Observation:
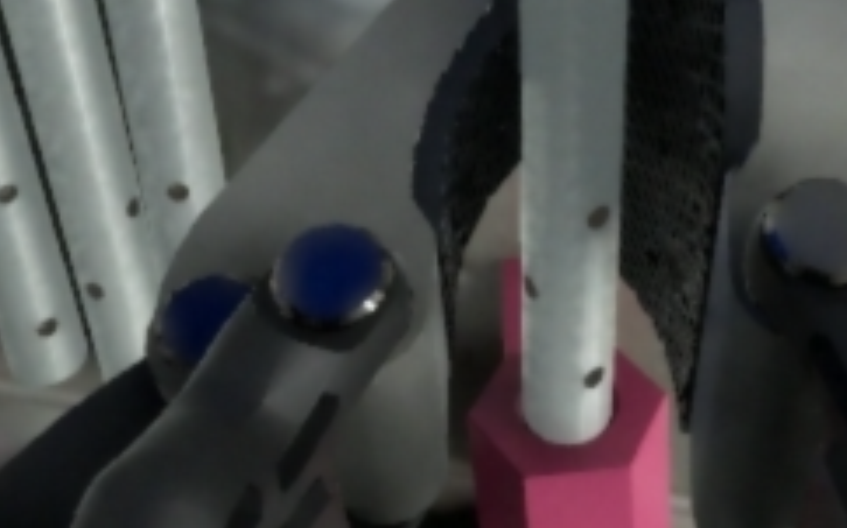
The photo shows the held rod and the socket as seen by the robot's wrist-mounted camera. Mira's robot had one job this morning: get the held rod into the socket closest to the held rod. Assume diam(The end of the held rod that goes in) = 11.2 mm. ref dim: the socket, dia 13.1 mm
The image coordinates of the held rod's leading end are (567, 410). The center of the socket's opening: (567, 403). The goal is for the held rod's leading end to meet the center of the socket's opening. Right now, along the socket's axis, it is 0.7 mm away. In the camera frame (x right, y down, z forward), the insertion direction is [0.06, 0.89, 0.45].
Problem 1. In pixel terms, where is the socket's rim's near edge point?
(570, 443)
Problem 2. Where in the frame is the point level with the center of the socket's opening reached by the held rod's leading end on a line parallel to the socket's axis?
(567, 415)
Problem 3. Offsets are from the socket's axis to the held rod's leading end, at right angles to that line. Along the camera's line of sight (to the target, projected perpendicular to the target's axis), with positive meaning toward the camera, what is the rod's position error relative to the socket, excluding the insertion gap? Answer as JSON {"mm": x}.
{"mm": 1.9}
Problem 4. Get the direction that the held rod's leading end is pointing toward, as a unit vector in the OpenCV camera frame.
[0.01, 0.87, 0.49]
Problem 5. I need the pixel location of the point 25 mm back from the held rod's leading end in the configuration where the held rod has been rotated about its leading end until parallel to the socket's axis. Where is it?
(556, 254)
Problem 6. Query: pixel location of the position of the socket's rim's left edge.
(516, 406)
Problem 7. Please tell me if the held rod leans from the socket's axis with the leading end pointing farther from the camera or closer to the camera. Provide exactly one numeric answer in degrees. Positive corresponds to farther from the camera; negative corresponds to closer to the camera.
2
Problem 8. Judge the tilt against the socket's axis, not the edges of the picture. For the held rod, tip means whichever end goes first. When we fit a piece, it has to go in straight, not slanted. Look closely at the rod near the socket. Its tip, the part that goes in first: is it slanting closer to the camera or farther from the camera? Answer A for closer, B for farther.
B
